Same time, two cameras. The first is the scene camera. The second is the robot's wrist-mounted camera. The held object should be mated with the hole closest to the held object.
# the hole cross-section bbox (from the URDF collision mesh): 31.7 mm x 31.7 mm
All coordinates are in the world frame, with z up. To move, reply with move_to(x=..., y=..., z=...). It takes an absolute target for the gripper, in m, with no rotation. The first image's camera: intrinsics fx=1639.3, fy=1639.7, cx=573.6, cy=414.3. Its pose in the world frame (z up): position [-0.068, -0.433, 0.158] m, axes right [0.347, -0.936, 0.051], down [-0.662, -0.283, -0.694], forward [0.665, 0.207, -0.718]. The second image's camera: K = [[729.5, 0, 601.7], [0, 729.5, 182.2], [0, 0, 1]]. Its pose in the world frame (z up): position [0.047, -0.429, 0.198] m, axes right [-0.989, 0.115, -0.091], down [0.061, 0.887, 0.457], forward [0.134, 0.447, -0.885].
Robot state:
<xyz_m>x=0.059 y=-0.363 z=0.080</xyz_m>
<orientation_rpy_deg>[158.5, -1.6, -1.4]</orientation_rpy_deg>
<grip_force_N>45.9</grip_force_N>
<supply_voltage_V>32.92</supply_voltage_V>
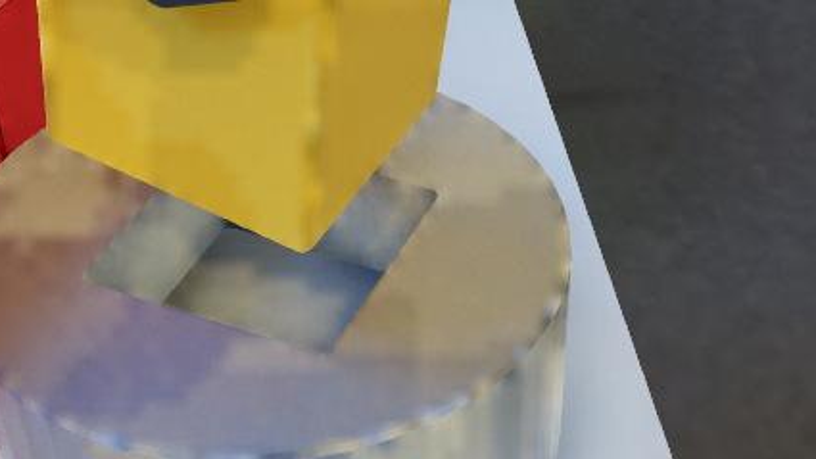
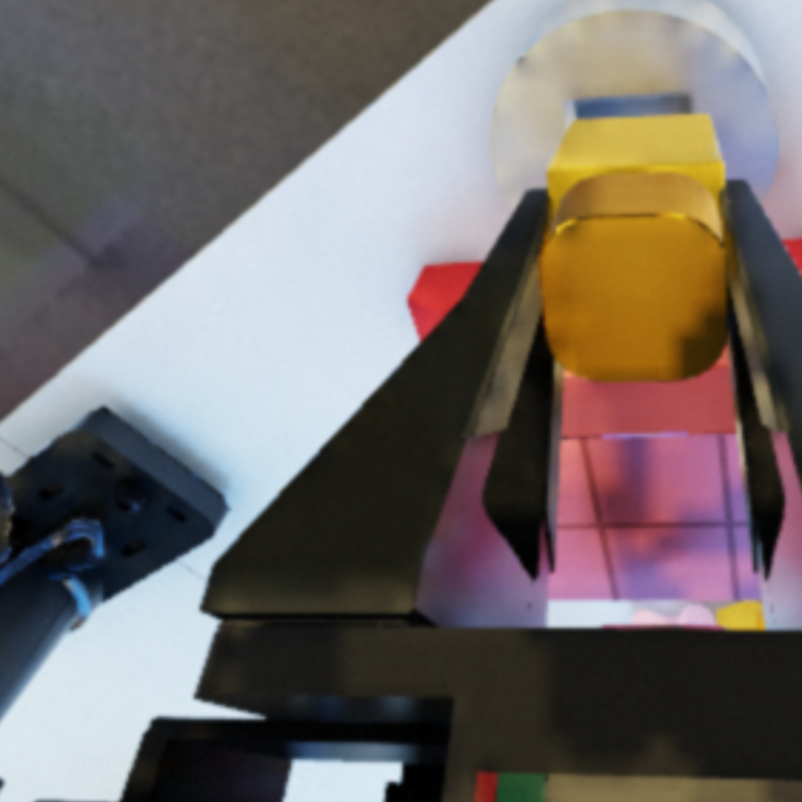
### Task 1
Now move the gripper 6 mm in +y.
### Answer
move_to(x=0.059, y=-0.357, z=0.080)

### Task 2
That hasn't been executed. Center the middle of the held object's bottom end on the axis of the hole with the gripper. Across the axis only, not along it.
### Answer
move_to(x=0.063, y=-0.361, z=0.080)
